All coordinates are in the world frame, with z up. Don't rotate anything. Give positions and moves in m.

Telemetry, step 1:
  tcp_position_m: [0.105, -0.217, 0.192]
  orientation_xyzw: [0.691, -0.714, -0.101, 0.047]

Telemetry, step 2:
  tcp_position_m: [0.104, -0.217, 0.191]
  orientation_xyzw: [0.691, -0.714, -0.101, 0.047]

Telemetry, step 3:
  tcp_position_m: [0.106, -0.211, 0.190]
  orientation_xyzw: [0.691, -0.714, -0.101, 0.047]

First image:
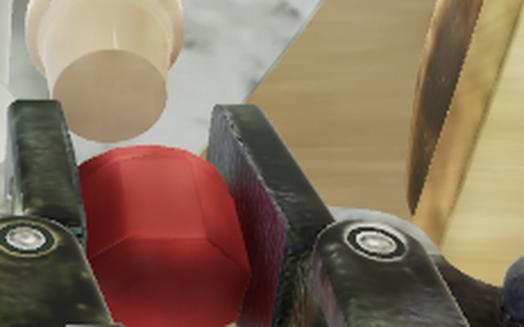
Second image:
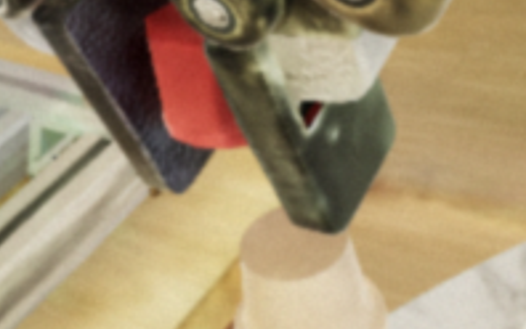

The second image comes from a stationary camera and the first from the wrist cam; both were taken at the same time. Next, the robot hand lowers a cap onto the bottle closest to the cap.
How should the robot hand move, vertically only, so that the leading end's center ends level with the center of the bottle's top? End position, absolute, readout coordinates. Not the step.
[0.106, -0.211, 0.164]
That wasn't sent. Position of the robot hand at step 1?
[0.105, -0.217, 0.192]
